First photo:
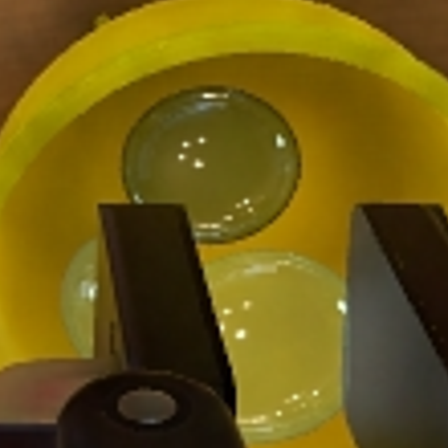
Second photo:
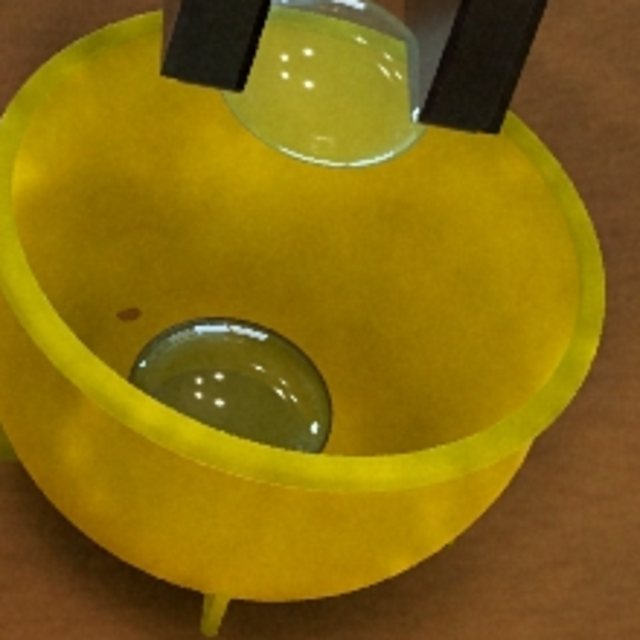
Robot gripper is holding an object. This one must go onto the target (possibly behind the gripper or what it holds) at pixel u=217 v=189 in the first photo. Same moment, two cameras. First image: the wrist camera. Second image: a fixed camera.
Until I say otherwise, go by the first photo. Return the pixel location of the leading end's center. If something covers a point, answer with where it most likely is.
(253, 333)
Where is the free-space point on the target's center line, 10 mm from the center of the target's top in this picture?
(229, 229)
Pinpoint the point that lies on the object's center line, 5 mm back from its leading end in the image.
(262, 362)
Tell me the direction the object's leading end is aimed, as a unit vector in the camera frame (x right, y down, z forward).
[0.01, -0.44, 0.90]
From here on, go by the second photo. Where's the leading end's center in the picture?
(318, 96)
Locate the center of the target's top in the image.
(244, 363)
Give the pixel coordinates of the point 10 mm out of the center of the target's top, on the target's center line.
(267, 295)
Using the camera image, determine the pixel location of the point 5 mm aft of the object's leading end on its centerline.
(332, 59)
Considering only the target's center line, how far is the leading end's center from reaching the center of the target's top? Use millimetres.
35.3 mm
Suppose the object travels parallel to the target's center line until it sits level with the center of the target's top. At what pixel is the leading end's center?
(232, 347)
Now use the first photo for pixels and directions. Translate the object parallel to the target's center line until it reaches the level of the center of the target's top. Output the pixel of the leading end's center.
(207, 175)
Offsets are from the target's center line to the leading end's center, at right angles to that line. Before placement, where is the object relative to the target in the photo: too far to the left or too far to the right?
It's too far to the left.
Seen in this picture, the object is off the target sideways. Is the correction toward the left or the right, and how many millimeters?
Toward the right, 0.6 mm
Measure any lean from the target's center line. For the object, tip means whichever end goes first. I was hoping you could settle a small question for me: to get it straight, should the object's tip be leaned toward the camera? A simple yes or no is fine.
No
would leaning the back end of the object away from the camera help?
no
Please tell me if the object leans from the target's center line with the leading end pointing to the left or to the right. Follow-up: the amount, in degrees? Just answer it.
0 degrees
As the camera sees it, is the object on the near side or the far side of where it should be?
the near side
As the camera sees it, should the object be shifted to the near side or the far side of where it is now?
the far side
